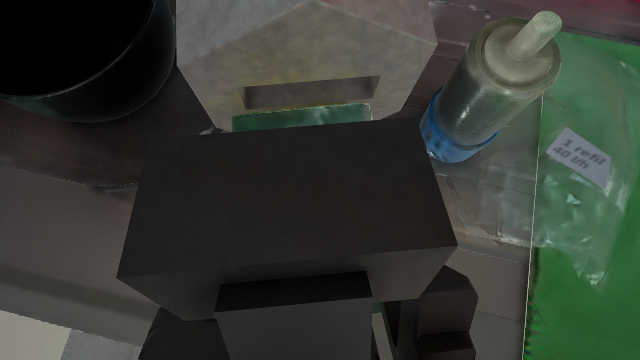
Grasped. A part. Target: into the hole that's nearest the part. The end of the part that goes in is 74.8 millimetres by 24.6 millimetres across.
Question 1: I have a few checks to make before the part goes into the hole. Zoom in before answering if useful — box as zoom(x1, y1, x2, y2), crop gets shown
zoom(130, 0, 390, 260)
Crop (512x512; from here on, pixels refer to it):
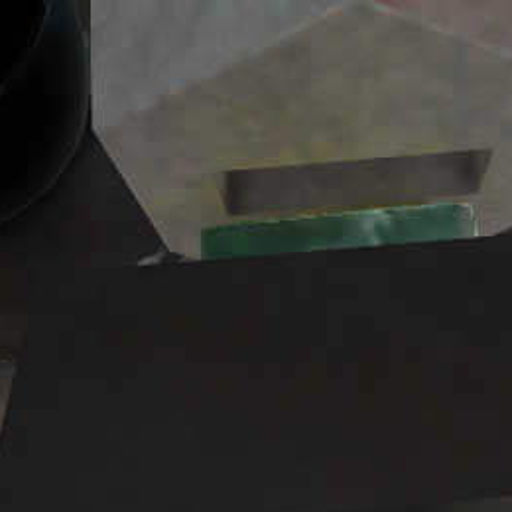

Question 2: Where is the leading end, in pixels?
(336, 220)

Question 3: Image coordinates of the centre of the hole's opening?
(354, 183)

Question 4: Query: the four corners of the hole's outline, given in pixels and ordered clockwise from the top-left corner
(211, 172), (494, 147), (477, 193), (228, 216)

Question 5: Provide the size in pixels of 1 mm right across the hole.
3.5

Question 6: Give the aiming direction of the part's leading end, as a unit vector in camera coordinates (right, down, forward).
[-0.11, -0.99, 0.00]

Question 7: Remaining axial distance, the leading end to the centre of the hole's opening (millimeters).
9.8 mm

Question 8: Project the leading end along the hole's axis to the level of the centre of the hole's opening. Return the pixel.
(332, 189)

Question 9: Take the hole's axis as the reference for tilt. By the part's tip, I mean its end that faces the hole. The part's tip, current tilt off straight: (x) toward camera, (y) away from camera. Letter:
x

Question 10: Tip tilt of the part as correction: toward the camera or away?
As correction, the tip should be tilted 14° away from the camera.

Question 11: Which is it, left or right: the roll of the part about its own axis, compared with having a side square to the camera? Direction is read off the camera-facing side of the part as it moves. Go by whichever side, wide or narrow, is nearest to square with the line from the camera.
right
